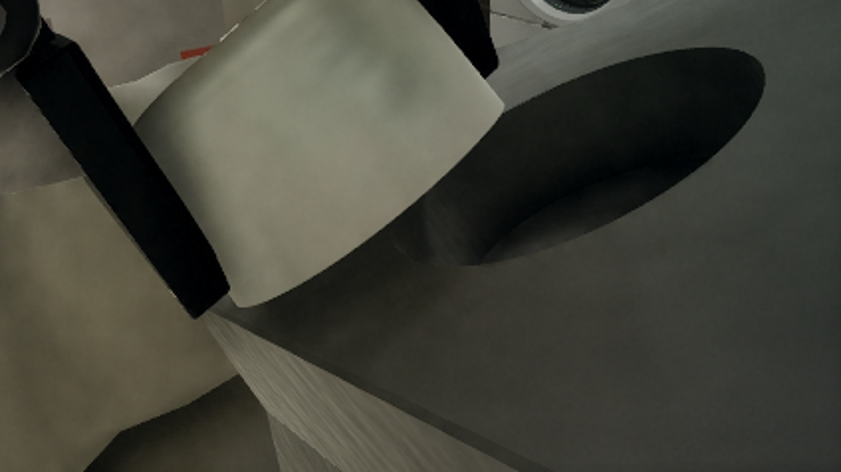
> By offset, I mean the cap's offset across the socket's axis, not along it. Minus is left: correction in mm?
23.0 mm
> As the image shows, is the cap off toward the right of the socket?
No
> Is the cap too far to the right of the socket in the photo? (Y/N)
N
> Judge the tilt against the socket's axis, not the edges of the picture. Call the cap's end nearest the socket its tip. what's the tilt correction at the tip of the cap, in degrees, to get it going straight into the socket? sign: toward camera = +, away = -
-8°
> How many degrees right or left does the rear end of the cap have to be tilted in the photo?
5° right.
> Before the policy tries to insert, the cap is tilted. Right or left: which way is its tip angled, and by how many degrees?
Right, 5 degrees
